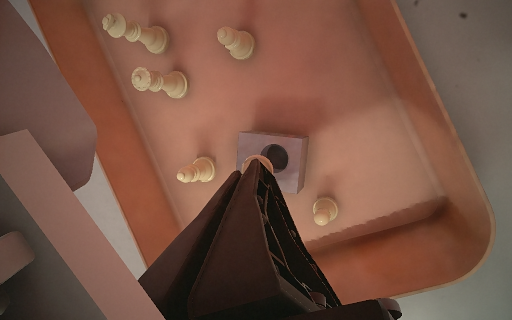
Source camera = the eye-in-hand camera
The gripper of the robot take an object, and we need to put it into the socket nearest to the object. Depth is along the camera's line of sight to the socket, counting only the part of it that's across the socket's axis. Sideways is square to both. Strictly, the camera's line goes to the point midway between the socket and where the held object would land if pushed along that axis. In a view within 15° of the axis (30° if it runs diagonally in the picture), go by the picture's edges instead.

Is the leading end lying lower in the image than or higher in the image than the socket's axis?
lower
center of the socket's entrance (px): (273, 158)
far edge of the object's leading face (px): (244, 175)
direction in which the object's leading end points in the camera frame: [0.23, -0.33, 0.91]
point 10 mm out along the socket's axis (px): (269, 160)
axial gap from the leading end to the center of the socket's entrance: 31.1 mm
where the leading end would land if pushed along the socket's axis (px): (275, 161)
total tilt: 13°
